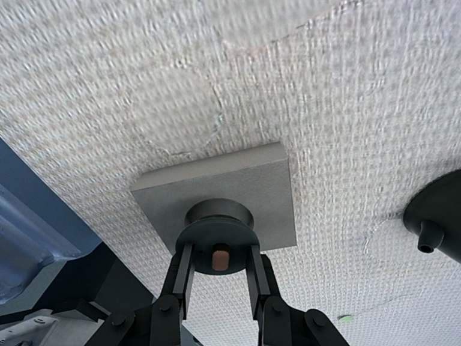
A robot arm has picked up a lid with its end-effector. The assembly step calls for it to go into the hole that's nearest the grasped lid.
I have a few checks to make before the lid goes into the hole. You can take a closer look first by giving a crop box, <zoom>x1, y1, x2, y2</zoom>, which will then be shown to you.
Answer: <zoom>160, 140, 300, 280</zoom>
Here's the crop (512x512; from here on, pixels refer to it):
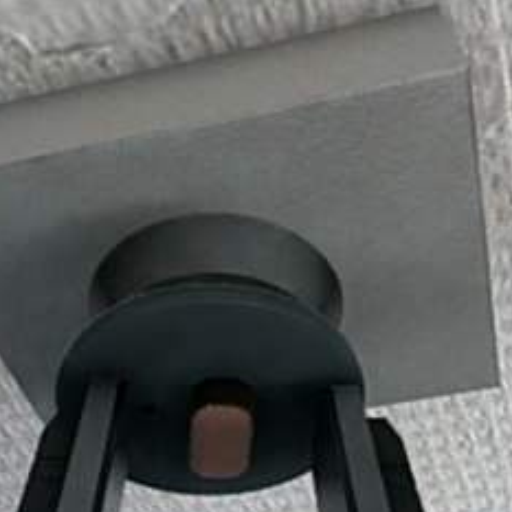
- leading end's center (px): (212, 356)
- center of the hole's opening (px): (216, 311)
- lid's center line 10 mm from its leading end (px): (211, 397)
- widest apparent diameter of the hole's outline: 255 px
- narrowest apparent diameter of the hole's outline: 179 px
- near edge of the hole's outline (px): (221, 212)
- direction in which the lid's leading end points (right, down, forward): [-0.03, -0.53, 0.85]
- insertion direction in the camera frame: [-0.01, -0.54, 0.84]
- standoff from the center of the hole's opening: 24.0 mm
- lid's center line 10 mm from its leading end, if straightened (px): (210, 397)
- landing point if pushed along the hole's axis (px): (216, 275)

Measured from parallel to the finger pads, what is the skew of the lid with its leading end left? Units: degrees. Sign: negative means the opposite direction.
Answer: 0

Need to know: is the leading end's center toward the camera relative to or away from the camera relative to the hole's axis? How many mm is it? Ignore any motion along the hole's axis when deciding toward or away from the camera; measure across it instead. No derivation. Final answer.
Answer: 12.2 mm toward

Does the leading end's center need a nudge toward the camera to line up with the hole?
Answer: no
